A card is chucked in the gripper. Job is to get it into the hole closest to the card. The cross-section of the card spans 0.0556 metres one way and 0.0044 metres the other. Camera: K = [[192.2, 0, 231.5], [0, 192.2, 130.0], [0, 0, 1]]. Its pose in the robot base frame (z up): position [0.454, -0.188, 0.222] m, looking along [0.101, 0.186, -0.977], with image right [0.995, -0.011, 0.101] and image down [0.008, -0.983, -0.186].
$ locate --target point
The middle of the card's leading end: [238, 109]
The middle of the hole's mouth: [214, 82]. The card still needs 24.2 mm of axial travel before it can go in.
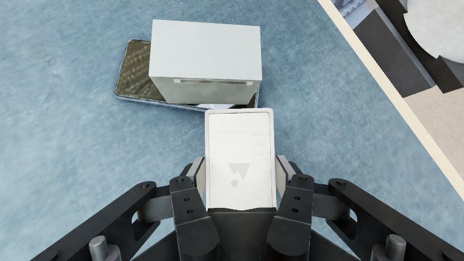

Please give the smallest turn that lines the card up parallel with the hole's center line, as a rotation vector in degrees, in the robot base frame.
[-8, 0, -1]
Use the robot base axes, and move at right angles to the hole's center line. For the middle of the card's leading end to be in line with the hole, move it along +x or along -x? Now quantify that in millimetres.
20.2 mm -x
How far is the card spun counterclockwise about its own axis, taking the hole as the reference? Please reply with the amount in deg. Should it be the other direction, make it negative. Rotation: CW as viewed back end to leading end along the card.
8
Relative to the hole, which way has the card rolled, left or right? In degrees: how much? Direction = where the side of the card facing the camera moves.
8° left
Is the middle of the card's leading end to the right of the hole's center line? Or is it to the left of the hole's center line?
Right
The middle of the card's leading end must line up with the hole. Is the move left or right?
Left
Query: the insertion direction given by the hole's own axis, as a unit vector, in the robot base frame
[0.00, 1.00, 0.00]
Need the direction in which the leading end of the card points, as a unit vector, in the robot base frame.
[-0.03, 0.99, 0.13]
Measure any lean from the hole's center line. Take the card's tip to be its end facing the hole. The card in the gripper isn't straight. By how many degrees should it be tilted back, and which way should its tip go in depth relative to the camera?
8°, tip away from the camera
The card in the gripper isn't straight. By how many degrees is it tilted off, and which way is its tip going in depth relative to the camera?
8°, tip toward the camera
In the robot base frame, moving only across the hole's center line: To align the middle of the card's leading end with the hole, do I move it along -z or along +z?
-z
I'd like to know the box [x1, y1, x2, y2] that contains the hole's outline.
[178, 79, 248, 84]
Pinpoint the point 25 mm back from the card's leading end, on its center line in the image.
[239, 139]
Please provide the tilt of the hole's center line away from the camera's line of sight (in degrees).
65
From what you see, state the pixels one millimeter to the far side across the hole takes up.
0.5
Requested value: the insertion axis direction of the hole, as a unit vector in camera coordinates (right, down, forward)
[-0.01, -0.98, 0.19]
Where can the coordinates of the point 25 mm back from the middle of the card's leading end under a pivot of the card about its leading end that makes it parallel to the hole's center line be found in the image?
[239, 139]
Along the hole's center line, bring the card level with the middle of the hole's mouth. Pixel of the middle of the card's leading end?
[238, 81]
